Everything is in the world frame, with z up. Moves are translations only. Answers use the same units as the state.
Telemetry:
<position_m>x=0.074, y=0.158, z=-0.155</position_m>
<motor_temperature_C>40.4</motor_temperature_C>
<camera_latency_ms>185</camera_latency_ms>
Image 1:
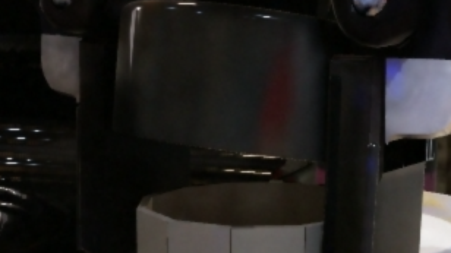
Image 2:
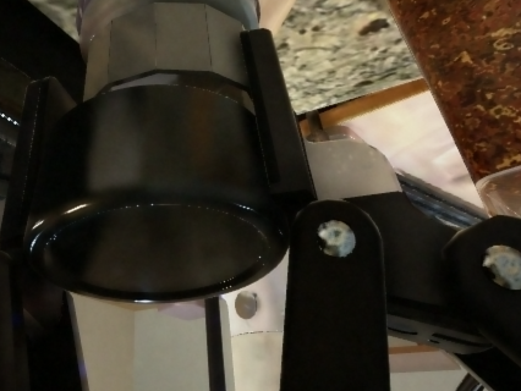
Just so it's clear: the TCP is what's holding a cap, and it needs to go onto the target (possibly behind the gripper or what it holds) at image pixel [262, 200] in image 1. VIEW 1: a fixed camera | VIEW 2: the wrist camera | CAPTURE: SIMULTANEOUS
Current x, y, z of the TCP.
x=0.074, y=0.158, z=-0.155
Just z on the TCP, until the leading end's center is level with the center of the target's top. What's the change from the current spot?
x=0.000, y=0.000, z=-0.008
